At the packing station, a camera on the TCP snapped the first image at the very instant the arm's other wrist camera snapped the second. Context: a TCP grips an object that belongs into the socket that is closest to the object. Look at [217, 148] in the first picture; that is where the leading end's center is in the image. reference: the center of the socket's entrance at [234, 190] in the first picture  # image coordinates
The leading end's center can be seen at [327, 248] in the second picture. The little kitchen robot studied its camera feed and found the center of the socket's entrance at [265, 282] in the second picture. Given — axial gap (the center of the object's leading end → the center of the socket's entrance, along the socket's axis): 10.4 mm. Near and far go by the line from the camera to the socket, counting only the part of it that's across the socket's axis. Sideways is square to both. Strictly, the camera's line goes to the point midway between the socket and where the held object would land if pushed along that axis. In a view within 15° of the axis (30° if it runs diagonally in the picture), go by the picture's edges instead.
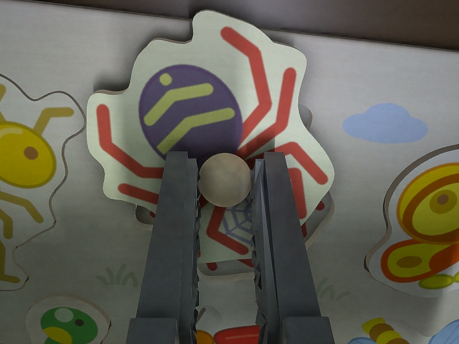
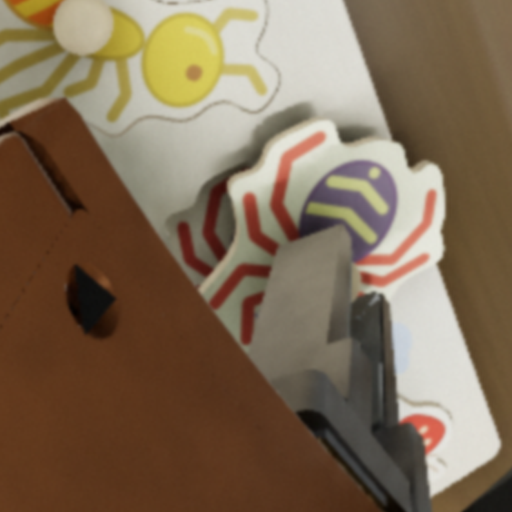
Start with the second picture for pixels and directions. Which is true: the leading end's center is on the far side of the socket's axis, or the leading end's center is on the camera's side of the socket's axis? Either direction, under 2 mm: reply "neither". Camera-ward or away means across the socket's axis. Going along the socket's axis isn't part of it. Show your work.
The second picture: leading end at [327, 248], socket at [265, 282]
The first picture: leading end at [217, 148], socket at [234, 190]
Let g be the gap along the axis, d the offset away from the second picture's camera, and s the offset to the right in the second picture
s ≈ 17.6 mm
In the second picture it looks 0.0 mm out along the axis: 0.52 g + 0.85 d - 0.08 s = 0.0
In the first picture it looks -3.0 mm across the axis (right is positive): 1.0 d + 0.09 s = -3.0
Solving: g = 10.2 mm, d = -4.6 mm
=> camera's side
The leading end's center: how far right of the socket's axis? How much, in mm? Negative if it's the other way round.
17.6
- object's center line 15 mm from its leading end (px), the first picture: [218, 172]
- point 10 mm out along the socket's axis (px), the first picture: [235, 207]
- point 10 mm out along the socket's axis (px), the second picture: [275, 301]
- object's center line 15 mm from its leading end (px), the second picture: [351, 274]
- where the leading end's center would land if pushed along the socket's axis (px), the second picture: [313, 231]
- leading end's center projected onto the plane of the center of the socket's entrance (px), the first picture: [216, 133]
